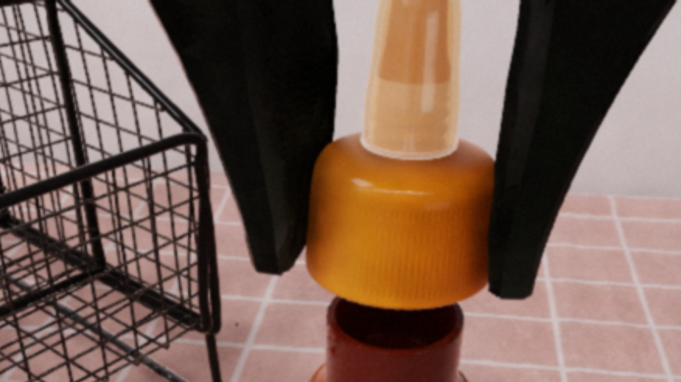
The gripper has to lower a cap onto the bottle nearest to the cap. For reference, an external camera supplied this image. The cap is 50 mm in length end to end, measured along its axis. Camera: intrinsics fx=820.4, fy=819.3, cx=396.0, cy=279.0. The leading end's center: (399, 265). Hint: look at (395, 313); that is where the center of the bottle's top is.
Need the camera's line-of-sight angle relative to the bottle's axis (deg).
57
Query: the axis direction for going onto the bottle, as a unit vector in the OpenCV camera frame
[-0.04, 0.86, 0.52]
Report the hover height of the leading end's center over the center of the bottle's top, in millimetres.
10.0
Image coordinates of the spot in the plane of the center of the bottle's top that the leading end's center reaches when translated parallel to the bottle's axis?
(397, 313)
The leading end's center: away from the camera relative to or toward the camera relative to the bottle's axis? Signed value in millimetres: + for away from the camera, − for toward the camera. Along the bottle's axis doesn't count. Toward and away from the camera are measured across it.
0.0
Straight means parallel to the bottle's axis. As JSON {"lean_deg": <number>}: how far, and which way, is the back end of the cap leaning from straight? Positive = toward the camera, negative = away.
{"lean_deg": -4}
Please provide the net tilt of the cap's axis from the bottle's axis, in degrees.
4
